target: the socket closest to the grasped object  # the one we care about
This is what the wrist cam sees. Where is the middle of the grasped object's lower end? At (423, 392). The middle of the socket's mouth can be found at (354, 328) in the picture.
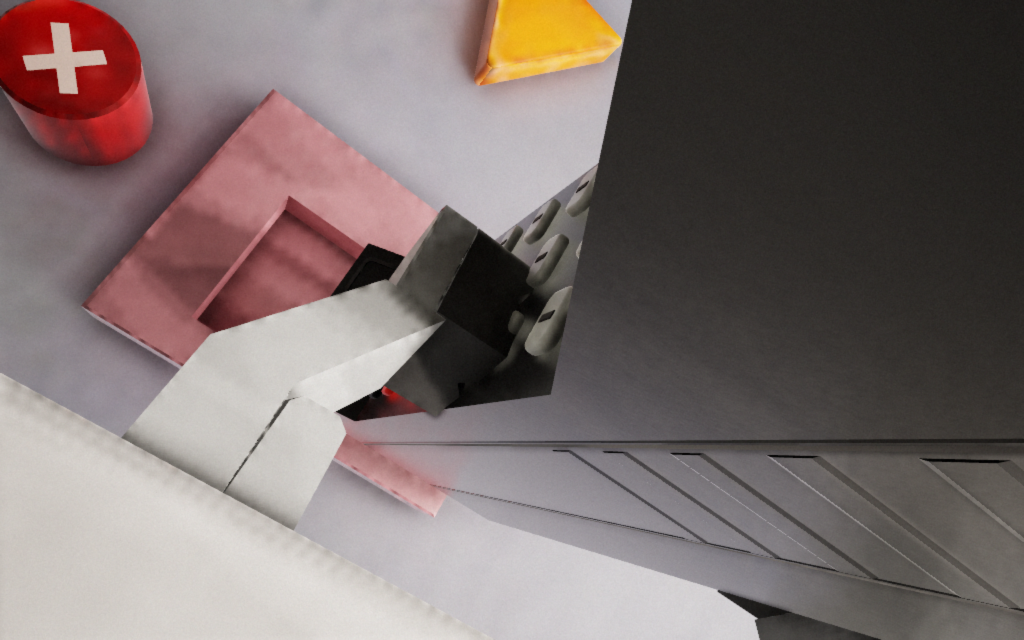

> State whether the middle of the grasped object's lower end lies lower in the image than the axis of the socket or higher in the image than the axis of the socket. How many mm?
Lower, 18.2 mm
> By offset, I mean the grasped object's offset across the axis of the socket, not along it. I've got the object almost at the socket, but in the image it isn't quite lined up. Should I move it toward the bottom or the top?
top
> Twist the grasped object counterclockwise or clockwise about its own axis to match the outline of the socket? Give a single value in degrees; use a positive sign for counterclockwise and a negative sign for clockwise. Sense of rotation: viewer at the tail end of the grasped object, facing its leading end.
0
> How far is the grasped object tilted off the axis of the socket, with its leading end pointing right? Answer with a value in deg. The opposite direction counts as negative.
1
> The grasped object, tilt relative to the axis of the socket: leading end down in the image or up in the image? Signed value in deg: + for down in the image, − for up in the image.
1
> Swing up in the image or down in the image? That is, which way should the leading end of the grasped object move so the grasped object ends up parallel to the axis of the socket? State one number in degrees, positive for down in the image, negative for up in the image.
-1
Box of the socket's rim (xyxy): [191, 194, 490, 459]
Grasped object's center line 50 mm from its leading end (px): (488, 375)
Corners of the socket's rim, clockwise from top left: (289, 194), (490, 337), (418, 459), (191, 317)
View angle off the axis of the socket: 14 deg
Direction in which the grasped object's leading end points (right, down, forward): [-0.39, 0.17, 0.90]
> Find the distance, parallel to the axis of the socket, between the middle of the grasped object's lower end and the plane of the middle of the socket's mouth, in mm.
Hard to tell when looking along the axis: probably 0 to 18 mm. A look from the side would settle it.
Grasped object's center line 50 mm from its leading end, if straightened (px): (491, 378)
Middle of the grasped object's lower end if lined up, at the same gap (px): (360, 323)
